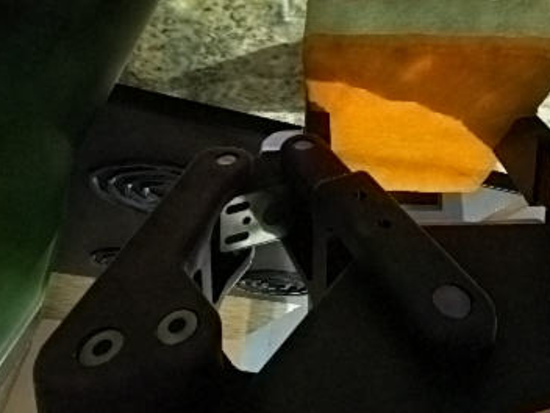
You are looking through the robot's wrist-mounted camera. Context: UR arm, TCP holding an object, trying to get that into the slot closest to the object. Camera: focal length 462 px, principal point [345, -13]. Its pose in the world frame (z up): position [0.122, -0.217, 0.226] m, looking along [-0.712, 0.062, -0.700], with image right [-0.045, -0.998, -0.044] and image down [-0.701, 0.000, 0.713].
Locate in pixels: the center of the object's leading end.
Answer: [395, 170]
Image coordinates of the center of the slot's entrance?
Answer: [387, 191]
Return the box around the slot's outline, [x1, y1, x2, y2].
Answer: [334, 173, 443, 210]
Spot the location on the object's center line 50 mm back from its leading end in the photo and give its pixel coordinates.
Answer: [408, 125]
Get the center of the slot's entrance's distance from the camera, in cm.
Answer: 34.6 cm
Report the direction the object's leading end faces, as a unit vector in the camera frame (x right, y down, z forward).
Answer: [-0.01, 0.64, 0.77]
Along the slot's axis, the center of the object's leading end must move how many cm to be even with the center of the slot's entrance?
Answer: Can't tell exactly when looking along the axis: about 9.60 to 13.10 cm. A side view would help.
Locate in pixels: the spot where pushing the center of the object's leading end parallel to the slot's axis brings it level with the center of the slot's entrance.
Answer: [395, 164]
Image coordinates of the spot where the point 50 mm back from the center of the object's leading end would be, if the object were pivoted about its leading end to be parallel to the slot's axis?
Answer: [395, 175]
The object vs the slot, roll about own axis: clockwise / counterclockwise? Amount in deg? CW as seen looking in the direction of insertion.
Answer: 0°
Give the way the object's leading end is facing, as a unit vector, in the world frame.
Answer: [-0.99, 0.06, -0.08]
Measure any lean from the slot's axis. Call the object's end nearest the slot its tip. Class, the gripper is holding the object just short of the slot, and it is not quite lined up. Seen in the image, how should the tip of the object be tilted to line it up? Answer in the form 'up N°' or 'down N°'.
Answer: up 20°
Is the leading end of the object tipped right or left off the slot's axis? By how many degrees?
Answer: left, 6°
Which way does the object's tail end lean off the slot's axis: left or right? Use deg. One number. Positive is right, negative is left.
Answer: 6
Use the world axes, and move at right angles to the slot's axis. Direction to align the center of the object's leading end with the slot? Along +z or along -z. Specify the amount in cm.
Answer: +z, 1.54 cm
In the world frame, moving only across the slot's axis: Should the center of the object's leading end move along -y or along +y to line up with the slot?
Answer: +y
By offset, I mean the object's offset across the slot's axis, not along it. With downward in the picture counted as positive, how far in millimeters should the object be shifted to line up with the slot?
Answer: +17.0 mm
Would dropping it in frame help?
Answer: Yes
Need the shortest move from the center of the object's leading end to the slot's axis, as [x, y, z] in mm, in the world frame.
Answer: [-7.4, 5.2, 15.4]
